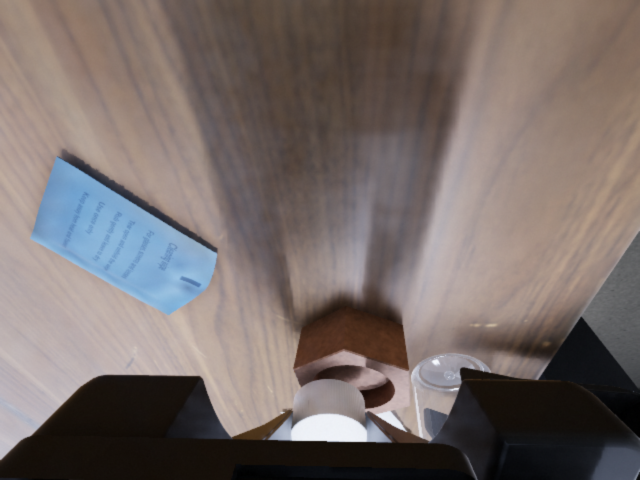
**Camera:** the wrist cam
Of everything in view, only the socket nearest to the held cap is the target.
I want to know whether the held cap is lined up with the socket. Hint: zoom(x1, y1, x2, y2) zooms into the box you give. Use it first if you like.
zoom(220, 250, 450, 480)
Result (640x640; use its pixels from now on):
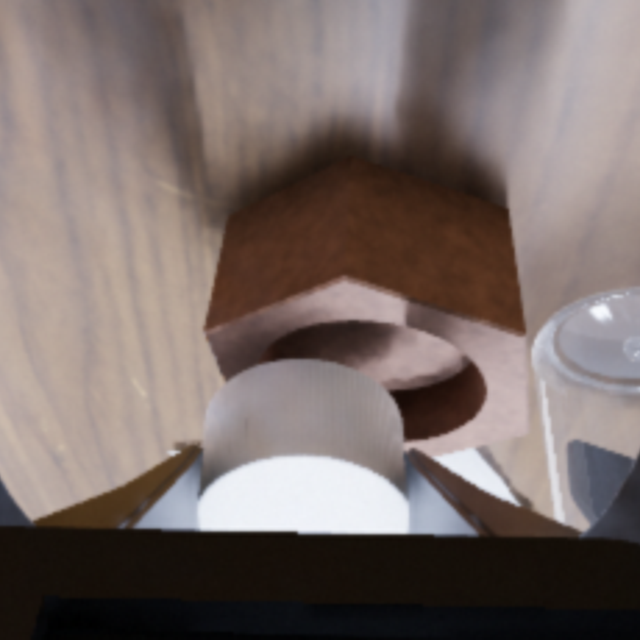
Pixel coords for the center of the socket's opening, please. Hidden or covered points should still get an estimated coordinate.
(369, 386)
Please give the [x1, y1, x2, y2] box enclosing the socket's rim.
[257, 320, 486, 442]
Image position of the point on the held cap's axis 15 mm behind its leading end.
(303, 509)
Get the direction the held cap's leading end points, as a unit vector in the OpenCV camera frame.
[0.03, -0.43, 0.90]
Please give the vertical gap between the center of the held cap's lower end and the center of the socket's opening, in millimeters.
5.9 mm
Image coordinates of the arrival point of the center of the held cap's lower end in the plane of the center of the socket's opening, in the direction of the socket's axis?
(305, 395)
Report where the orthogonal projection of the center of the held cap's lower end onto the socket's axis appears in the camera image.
(368, 418)
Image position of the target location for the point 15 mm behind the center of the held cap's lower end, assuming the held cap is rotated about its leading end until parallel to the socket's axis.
(294, 516)
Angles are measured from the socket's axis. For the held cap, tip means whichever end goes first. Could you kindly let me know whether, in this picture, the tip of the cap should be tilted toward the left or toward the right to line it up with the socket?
The tip should be tilted toward the right.
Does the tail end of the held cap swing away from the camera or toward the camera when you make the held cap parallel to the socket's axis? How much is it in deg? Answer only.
away, 10°
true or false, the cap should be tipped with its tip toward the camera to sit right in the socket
true
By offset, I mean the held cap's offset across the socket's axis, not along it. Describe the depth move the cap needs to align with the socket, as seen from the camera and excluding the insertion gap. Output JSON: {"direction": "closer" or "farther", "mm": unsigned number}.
{"direction": "closer", "mm": 6.1}
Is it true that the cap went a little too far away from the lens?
Yes
